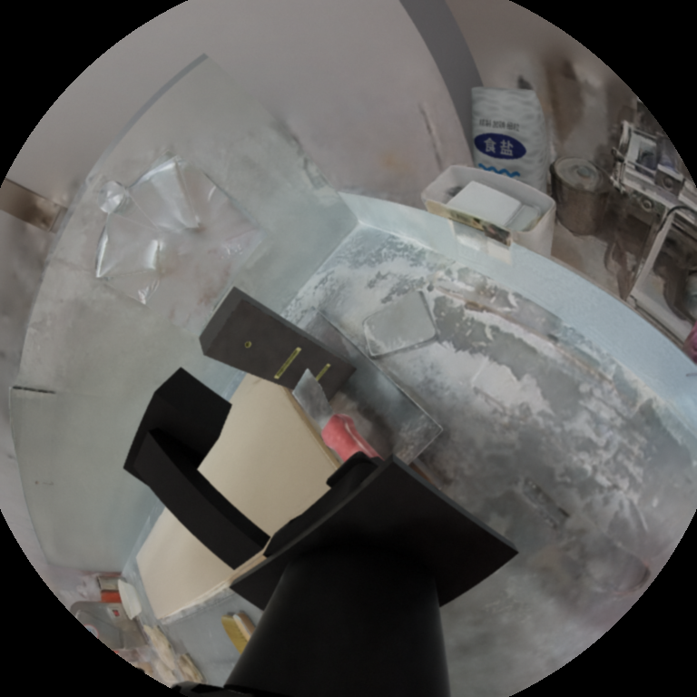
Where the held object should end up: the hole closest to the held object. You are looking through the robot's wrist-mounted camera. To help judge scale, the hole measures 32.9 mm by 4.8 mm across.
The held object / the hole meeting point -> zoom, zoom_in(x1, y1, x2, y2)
zoom_in(250, 330, 400, 480)
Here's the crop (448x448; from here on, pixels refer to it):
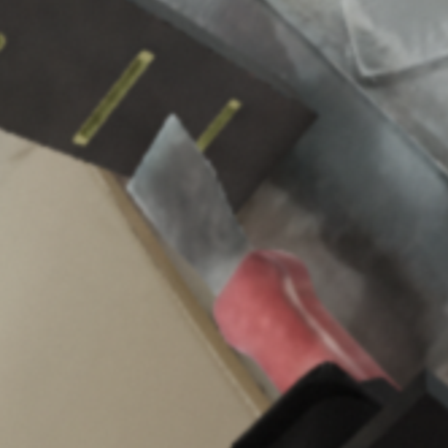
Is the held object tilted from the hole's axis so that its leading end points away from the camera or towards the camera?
away
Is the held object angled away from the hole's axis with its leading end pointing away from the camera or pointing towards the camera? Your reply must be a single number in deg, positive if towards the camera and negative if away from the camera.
-2
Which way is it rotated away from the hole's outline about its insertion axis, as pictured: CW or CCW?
CCW
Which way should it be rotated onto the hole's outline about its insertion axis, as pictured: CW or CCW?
CW
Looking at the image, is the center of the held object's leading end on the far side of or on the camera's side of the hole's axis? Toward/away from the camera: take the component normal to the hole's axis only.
far side
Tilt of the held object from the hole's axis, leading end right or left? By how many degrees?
right, 1°
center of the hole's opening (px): (112, 98)
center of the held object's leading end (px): (149, 150)
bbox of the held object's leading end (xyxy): [126, 112, 172, 187]
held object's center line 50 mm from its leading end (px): (231, 263)
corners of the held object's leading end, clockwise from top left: (169, 112), (172, 113), (129, 187), (126, 186)
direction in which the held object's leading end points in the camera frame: [-0.56, -0.52, 0.65]
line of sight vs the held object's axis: 48°
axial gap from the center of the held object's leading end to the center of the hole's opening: 24.3 mm
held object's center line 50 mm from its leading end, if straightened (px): (235, 264)
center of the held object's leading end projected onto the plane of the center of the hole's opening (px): (115, 104)
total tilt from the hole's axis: 2°
